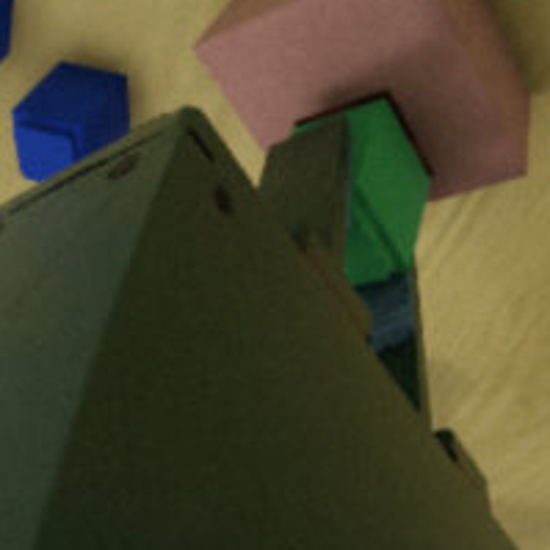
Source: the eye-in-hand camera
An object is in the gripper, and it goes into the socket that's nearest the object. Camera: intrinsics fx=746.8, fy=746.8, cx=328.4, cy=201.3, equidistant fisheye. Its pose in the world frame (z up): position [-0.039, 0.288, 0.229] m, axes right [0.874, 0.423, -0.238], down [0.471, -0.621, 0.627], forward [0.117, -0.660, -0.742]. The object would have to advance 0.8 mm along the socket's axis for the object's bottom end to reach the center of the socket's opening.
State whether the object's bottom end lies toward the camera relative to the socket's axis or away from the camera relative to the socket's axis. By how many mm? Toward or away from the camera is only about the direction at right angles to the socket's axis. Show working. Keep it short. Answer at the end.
Leading end at (362, 154), socket at (364, 148)
Gap along the axis ≈ 0.8 mm
Pushed straight in, it lands at (362, 152)
Its miss has a component of 4.4 px away from the camera
Scale that way ≈ 2.6 px/mm
Offset = 4.4 / 2.6 = 1.7 mm
So: away, 1.7 mm
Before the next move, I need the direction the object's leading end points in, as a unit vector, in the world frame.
[0.00, 0.03, -1.00]
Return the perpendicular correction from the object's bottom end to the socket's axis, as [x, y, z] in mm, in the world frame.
[-0.4, 1.7, 0.0]
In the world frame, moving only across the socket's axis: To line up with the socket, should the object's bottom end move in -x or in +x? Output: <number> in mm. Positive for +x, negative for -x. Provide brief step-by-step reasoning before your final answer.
Move right ≈ 0.0 mm, along [0.98, 0.21, 0.00]
Move away from the camera ≈ -1.7 mm, along [0.21, -0.98, 0.00]
x: 0.0 × 0.98 + -1.7 × 0.21 = -0.4 mm
So: -0.4
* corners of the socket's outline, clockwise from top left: (292, 122), (387, 88), (435, 175), (343, 201)
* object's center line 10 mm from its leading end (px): (355, 174)
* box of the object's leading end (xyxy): [293, 97, 431, 204]
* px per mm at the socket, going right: 3.3
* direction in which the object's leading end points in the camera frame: [0.25, -0.64, 0.72]
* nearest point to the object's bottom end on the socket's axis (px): (363, 150)
